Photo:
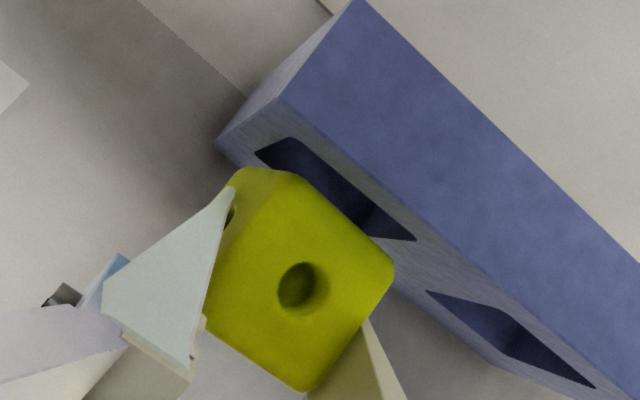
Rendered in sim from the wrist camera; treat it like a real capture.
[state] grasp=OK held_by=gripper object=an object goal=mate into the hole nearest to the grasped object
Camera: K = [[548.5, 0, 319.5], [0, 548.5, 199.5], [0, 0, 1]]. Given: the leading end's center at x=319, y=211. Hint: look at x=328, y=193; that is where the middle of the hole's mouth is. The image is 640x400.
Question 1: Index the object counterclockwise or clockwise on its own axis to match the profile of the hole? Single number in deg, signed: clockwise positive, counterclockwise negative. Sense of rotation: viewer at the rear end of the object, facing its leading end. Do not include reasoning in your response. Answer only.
-8.6

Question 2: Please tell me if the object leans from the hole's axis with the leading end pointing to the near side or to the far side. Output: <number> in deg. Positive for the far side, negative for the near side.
-1.4

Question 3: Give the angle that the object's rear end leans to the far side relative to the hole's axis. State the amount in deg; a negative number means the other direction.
+1.4

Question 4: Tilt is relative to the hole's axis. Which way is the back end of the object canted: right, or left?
It's canted left.

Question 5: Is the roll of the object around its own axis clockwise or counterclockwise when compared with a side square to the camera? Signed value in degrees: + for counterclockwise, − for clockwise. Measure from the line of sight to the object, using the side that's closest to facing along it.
-24.4

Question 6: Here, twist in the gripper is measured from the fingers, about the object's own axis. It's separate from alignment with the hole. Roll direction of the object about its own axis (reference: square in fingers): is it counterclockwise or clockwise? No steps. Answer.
clockwise

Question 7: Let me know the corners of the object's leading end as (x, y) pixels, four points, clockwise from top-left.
x=243, y=161, x=296, y=168, x=406, y=267, x=335, y=241

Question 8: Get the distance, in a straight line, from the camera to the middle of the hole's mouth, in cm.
12.9 cm

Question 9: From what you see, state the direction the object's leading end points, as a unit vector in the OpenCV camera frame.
[0.59, -0.78, 0.19]

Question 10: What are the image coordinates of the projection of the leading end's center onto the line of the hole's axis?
x=317, y=209

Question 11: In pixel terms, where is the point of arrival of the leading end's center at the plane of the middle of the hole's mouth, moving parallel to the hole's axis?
x=330, y=194

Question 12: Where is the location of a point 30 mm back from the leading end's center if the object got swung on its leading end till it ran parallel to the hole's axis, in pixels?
x=242, y=319

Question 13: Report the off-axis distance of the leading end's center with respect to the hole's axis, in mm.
0.6 mm
